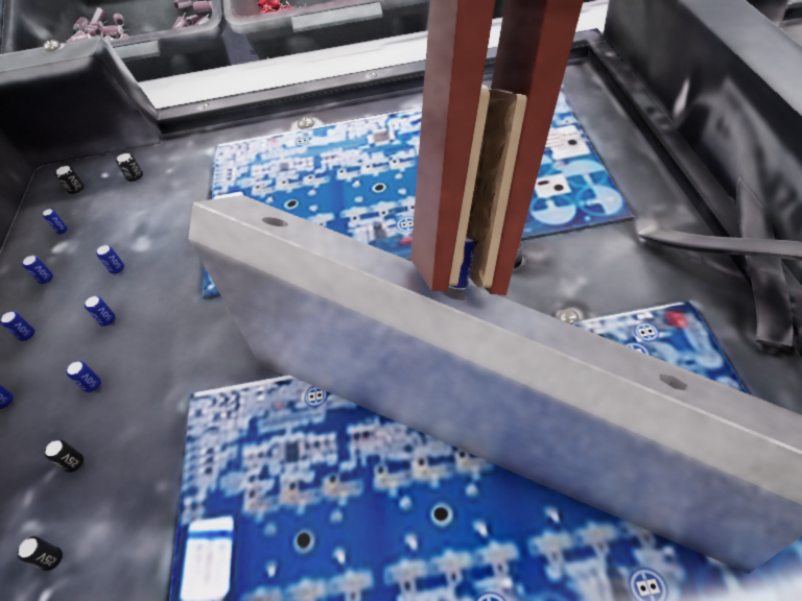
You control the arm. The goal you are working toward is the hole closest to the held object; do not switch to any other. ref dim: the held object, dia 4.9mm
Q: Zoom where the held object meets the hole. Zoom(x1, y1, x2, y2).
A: zoom(400, 250, 510, 360)
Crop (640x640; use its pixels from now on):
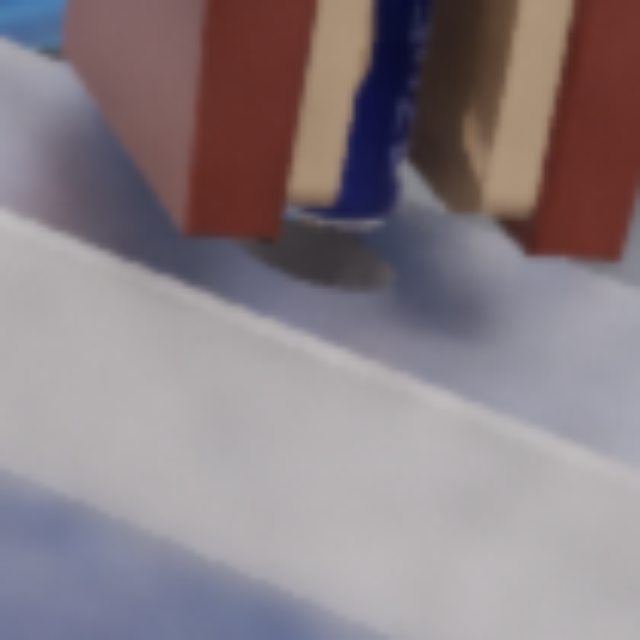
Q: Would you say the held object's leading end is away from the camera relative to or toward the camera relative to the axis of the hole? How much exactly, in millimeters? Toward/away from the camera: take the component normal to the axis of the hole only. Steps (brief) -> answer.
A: Leading end at x=331, y=209, hole at x=312, y=252
Gap along the axis ≈ 1.9 mm
Pushed straight in, it lands at x=317, y=253
Its miss has a component of 1.4 px away from the camera
Scale that way ≈ 8.65 px/mm
Offset = 1.4 / 8.65 = 0.2 mm
So: Away, 0.2 mm
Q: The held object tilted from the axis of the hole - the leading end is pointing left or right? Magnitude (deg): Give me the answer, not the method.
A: Right, 8°
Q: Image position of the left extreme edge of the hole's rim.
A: x=230, y=226
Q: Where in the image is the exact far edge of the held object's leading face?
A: x=337, y=191
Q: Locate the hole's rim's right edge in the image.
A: x=394, y=279
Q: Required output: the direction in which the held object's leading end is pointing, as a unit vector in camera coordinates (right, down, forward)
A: [-0.13, 0.93, 0.34]
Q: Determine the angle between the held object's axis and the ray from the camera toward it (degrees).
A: 72°
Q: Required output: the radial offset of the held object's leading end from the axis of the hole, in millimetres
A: 0.3 mm
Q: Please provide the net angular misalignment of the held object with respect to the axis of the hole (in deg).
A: 8°
